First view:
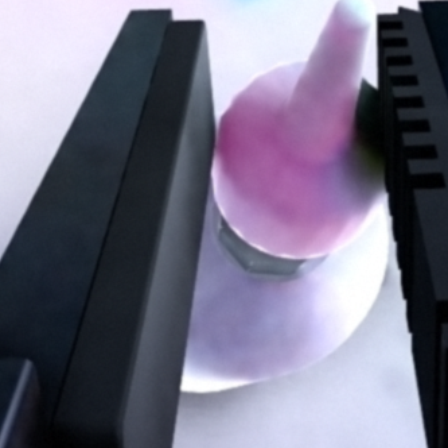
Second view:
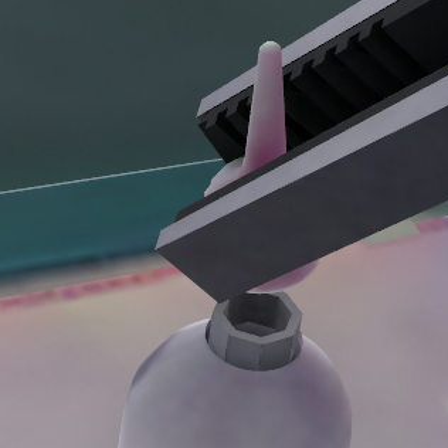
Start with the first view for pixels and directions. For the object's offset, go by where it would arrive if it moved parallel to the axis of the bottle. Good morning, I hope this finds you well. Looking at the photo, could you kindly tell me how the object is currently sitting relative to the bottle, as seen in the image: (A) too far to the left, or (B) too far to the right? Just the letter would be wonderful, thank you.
B
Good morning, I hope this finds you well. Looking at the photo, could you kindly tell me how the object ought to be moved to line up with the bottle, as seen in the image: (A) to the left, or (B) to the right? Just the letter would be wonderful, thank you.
A
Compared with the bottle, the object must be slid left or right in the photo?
Left
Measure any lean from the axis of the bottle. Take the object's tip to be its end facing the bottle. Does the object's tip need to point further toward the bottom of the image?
No
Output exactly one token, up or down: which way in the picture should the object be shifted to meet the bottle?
down
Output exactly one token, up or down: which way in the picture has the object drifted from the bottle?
up
